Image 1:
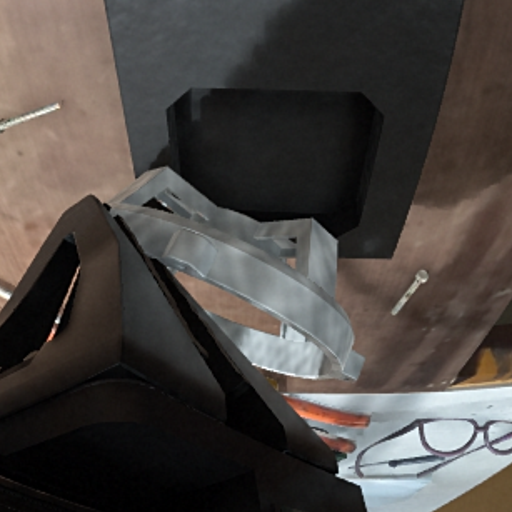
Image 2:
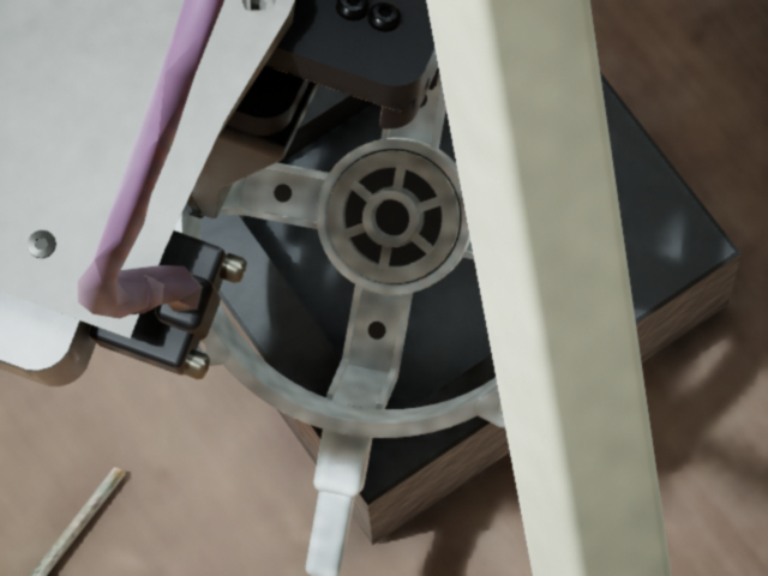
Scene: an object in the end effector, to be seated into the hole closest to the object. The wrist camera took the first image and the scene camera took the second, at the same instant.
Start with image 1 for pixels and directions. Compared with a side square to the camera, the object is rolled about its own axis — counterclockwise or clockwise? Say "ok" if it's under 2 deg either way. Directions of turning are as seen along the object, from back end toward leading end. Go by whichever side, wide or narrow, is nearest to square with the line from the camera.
counterclockwise
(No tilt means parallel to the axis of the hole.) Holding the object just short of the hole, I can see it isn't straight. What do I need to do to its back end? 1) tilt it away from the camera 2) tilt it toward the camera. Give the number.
2
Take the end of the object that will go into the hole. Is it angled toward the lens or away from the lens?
Toward the lens
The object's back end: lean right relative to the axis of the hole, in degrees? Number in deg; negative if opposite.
-19.3
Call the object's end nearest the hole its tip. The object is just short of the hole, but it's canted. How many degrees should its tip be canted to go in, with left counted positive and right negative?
+19.3°
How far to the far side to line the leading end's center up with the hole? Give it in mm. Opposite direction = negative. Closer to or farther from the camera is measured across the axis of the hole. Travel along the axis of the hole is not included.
-3.4
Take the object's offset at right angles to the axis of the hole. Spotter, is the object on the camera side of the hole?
No
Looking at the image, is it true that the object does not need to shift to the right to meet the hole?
No
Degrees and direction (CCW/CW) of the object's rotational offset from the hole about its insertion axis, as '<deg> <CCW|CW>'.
1.8 CW
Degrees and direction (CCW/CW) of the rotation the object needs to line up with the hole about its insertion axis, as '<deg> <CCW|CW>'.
1.8 CCW
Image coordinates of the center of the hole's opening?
(272, 173)
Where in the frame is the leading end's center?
(239, 235)
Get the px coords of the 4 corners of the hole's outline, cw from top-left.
(163, 87), (389, 93), (354, 240), (179, 232)
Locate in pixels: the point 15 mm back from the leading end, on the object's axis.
(219, 277)
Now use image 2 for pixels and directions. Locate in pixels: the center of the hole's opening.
(427, 217)
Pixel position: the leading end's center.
(399, 214)
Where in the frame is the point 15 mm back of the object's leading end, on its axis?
(388, 219)
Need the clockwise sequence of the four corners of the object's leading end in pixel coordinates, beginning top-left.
(211, 178), (433, 22), (589, 250), (365, 403)
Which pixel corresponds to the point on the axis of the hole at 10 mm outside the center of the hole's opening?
(427, 202)
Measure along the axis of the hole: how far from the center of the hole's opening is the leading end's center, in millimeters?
24.6 mm
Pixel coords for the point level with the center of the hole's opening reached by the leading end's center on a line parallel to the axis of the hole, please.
(401, 252)
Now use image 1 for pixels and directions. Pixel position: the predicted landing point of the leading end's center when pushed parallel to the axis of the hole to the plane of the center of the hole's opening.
(244, 179)
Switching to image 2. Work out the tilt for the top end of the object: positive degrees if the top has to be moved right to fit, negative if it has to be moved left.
+8.3°
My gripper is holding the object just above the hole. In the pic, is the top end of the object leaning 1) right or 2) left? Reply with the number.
2
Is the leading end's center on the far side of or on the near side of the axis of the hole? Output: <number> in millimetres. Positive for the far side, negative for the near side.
-7.8
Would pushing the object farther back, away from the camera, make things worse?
No
